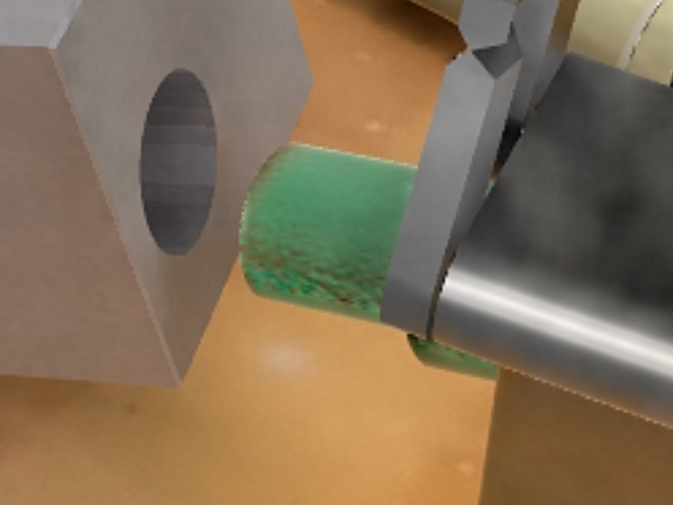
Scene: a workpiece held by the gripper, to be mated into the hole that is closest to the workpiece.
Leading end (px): (277, 220)
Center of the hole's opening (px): (179, 163)
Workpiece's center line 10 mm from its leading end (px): (349, 235)
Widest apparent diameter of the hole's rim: 187 px
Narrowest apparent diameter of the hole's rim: 77 px
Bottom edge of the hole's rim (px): (175, 257)
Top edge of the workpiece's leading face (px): (289, 141)
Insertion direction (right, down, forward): [-0.97, -0.06, 0.23]
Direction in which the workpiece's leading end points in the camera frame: [-0.93, -0.19, 0.32]
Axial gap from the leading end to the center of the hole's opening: 13.2 mm
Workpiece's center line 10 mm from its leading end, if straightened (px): (353, 225)
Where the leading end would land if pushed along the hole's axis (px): (179, 215)
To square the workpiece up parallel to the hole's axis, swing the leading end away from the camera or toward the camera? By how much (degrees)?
6° toward
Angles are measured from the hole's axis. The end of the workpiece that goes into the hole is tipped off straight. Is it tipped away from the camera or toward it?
away
